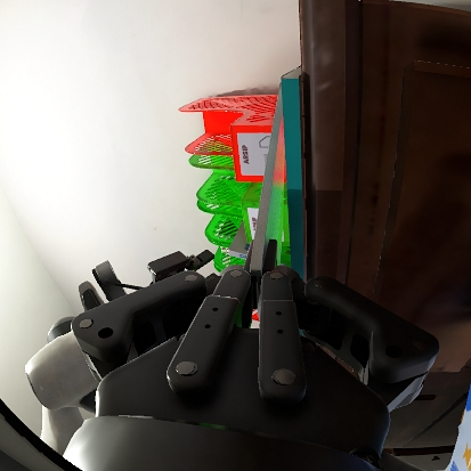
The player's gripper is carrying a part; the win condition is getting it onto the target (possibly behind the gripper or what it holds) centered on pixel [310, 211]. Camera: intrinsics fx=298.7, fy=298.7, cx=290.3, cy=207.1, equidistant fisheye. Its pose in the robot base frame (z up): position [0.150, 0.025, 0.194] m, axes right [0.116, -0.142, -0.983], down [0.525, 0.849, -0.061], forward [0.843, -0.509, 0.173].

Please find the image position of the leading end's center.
(277, 239)

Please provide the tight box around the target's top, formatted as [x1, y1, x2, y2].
[280, 54, 319, 377]

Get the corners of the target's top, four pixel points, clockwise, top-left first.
(280, 75), (319, 54), (319, 253), (297, 377)

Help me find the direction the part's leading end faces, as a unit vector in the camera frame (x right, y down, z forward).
[1.00, 0.06, -0.01]

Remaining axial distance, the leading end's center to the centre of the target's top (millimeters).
26 mm

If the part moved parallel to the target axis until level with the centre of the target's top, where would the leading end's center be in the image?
(306, 241)

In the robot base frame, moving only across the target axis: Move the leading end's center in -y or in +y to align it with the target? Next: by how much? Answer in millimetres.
-y, 32 mm

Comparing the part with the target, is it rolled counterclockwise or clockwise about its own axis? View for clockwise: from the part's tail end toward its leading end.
Clockwise

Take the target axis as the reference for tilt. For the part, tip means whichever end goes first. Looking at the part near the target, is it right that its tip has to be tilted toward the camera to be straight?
Yes

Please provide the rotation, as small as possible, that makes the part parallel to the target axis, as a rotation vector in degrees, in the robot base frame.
[5, 8, 0]

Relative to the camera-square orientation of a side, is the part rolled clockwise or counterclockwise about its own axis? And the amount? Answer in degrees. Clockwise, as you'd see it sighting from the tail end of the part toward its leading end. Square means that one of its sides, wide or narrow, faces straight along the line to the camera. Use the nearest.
Counterclockwise, 33°

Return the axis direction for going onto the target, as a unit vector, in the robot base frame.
[0.00, 0.00, -1.00]
